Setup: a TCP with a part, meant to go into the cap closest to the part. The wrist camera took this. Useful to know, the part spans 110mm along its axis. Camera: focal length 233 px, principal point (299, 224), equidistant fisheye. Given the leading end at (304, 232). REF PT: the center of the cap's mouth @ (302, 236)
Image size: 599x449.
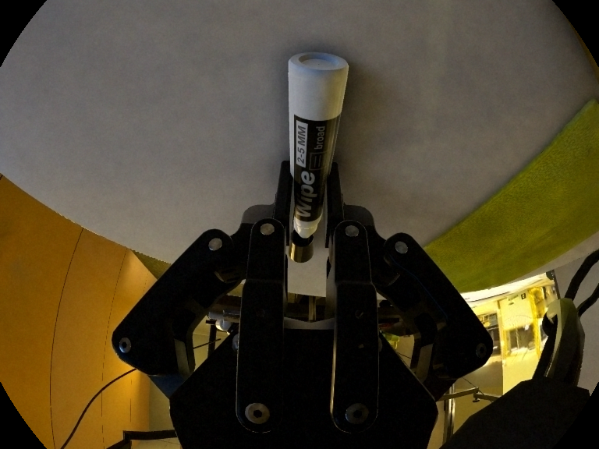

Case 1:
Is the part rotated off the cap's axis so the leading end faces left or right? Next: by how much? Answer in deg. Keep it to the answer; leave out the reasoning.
0 degrees

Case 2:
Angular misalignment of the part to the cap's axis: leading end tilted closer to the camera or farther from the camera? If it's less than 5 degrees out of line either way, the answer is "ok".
ok

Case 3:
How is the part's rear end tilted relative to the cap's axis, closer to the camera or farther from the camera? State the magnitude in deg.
1 degree closer

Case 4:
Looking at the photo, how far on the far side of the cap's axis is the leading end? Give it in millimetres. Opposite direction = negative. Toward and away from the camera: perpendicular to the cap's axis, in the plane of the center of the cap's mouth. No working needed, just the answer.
1.9

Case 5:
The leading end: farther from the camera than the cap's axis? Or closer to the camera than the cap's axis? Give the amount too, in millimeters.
1.9 mm farther
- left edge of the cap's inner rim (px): (291, 235)
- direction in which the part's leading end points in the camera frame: [-0.02, 0.50, 0.87]
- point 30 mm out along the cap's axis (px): (304, 211)
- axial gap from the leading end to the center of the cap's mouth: 2.2 mm
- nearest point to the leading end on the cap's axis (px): (302, 235)
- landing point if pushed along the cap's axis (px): (304, 234)
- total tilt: 1 degree
